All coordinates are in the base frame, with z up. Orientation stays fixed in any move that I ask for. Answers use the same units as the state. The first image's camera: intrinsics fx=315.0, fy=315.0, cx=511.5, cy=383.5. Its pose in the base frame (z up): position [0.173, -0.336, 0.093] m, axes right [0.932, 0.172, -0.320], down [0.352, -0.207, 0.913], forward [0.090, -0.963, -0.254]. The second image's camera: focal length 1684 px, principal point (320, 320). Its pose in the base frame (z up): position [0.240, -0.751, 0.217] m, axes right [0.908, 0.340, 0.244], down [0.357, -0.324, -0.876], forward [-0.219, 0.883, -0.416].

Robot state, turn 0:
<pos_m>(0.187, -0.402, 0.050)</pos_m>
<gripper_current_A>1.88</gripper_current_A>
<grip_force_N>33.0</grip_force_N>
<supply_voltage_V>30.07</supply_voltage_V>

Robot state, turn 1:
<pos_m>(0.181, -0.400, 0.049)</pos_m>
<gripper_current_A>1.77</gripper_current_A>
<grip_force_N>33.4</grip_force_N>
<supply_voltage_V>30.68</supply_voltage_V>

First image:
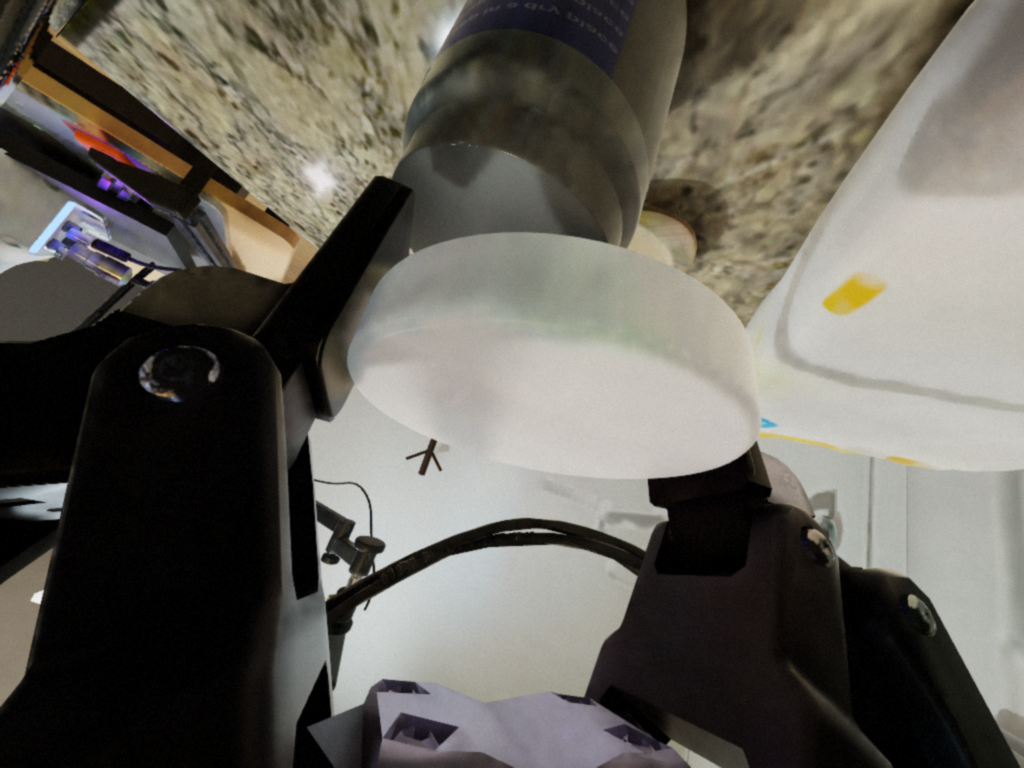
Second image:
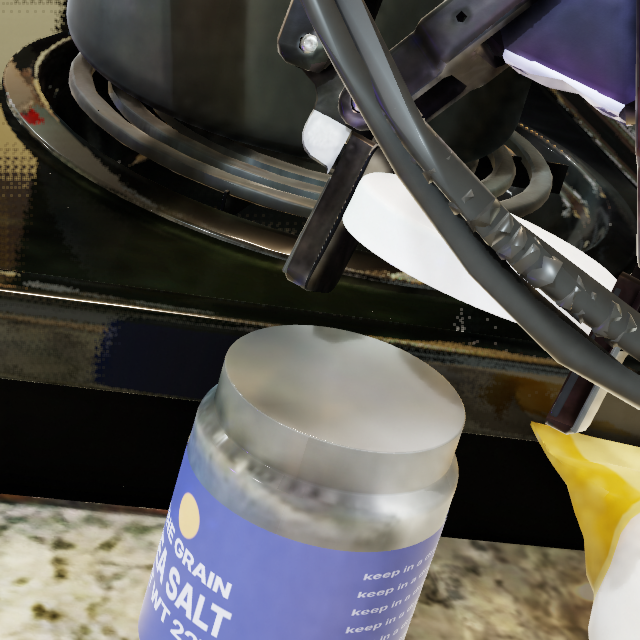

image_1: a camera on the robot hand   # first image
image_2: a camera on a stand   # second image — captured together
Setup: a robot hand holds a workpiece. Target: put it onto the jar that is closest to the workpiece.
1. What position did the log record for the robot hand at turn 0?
(0.187, -0.402, 0.050)
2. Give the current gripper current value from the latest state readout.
1.77 A
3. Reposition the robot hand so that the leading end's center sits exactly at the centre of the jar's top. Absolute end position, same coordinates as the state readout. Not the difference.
(0.163, -0.415, 0.018)
